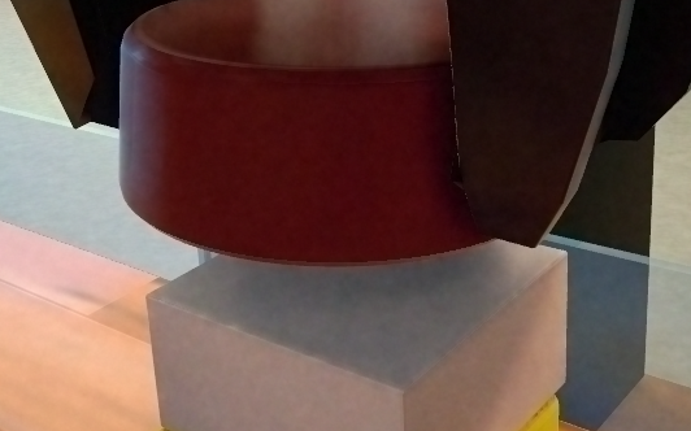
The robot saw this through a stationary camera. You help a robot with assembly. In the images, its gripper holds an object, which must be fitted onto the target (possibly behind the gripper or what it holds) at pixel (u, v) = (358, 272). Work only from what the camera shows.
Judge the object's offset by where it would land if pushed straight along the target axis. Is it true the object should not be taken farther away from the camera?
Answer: Yes
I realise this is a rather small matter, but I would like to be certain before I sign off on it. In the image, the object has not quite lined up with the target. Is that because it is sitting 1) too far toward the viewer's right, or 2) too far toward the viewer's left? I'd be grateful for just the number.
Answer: 2
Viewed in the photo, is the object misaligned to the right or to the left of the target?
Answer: Left
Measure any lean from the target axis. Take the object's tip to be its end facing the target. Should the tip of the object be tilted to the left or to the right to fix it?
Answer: The tip should be tilted to the right.
